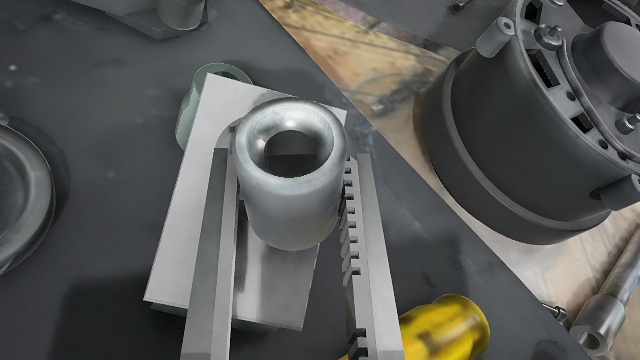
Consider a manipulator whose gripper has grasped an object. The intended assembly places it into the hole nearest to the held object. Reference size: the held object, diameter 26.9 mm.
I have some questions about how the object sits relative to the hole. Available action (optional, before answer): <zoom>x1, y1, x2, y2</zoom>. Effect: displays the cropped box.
<zoom>90, 30, 420, 360</zoom>
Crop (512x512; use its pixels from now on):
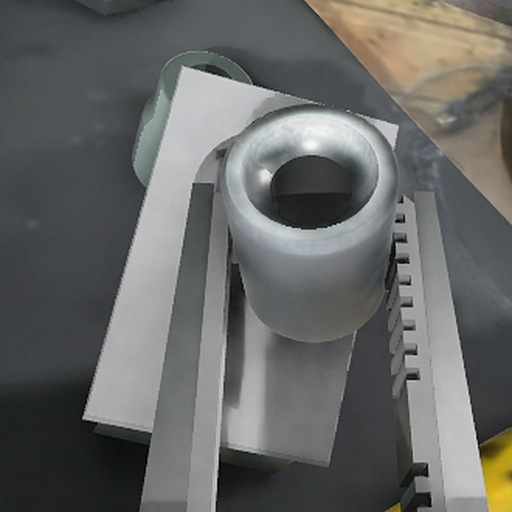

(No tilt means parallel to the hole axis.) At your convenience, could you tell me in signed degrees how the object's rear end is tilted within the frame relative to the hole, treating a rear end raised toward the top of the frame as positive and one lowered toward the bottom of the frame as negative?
+19.6°

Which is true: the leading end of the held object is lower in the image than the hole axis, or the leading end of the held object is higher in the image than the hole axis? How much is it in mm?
Lower, 17 mm

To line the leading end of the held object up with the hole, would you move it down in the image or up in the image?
Up

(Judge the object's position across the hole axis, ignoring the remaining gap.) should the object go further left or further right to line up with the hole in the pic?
further left

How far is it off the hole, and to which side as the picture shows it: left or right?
9 mm to the right

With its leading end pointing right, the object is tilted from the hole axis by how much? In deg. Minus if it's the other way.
9.4

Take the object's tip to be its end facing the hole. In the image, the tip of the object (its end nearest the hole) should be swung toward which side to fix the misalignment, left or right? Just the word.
left
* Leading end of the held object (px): [315, 275]
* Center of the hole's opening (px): [264, 199]
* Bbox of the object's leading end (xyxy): [243, 215, 386, 341]
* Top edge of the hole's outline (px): [266, 130]
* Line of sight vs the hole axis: 13.7°
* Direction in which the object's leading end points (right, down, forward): [-0.03, 0.50, 0.86]

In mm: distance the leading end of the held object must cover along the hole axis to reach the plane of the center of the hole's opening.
Can't tell exactly from nearly end-on: roughly 0 to 13 mm. A look from the side would help.
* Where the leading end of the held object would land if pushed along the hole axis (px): [308, 281]
